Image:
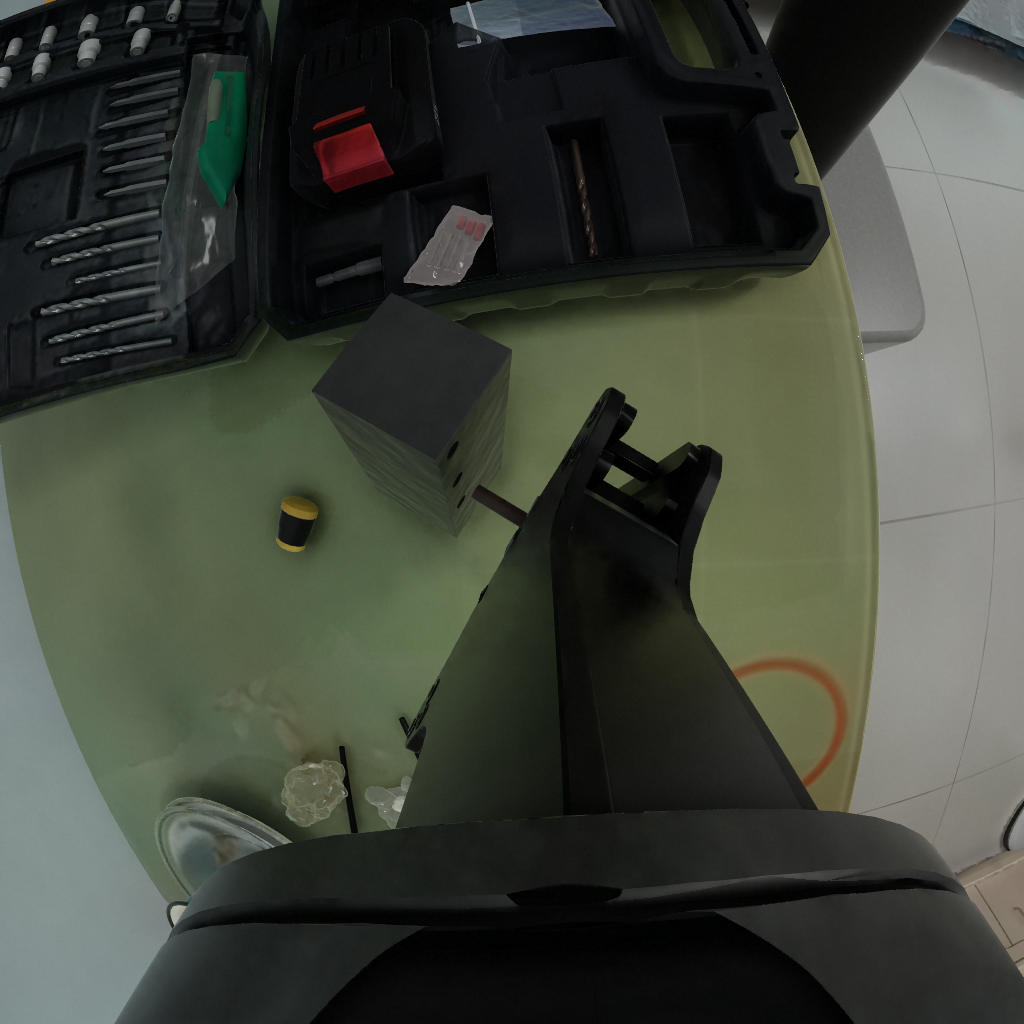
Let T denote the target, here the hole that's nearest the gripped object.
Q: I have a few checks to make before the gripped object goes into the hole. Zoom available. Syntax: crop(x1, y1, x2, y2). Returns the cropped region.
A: crop(430, 440, 530, 540)
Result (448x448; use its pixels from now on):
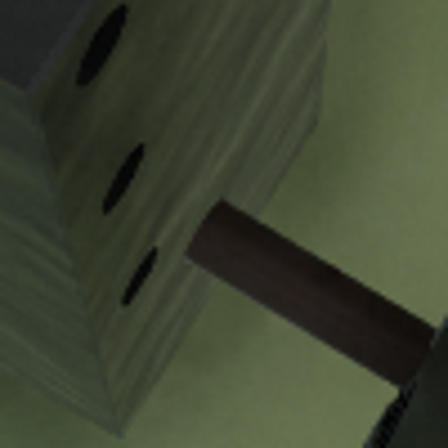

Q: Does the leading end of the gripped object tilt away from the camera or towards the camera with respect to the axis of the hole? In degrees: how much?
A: 2° towards

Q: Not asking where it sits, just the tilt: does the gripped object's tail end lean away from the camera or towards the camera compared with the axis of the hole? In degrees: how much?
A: 2° away

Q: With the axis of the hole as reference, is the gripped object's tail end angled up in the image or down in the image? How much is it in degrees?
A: 2° down

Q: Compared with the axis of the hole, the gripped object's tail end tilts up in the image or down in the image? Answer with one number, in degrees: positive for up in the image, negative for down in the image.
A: -2

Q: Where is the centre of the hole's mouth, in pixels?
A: (123, 178)

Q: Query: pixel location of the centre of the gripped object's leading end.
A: (203, 228)

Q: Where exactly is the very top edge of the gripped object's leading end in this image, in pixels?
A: (221, 197)

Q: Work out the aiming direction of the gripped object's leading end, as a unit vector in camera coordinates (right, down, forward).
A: [-0.85, -0.52, 0.06]

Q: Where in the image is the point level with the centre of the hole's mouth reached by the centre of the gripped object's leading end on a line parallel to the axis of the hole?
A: (121, 182)

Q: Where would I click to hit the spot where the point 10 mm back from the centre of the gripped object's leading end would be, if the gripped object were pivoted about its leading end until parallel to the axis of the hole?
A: (321, 295)
